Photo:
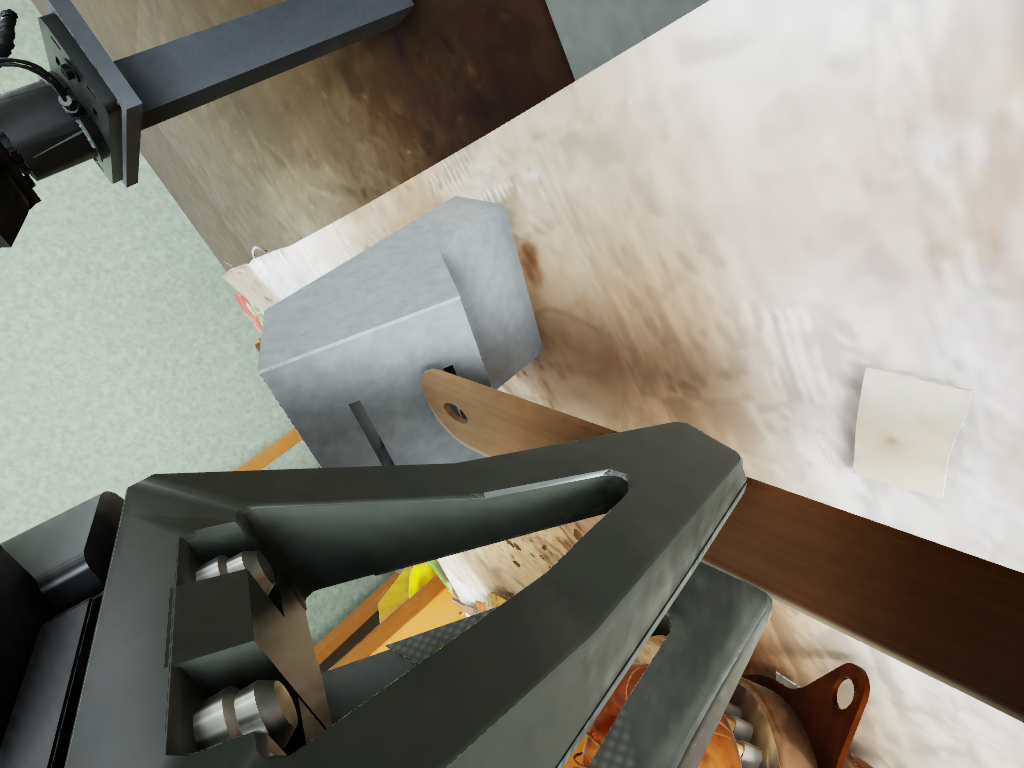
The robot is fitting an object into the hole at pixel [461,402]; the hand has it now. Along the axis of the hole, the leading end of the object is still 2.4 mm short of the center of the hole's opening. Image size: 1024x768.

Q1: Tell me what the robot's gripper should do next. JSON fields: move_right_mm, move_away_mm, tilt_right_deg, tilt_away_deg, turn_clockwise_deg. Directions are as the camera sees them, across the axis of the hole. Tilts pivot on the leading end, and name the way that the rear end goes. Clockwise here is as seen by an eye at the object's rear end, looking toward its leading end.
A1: {"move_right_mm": 7.7, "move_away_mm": 6.0, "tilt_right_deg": -27, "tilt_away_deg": 12, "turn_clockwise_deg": -1}

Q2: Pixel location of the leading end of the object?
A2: (428, 399)

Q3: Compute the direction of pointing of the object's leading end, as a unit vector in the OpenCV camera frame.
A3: [-0.63, -0.21, 0.75]

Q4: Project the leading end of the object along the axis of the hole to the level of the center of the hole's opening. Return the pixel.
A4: (427, 393)

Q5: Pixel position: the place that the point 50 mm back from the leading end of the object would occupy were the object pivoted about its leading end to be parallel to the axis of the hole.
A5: (472, 551)
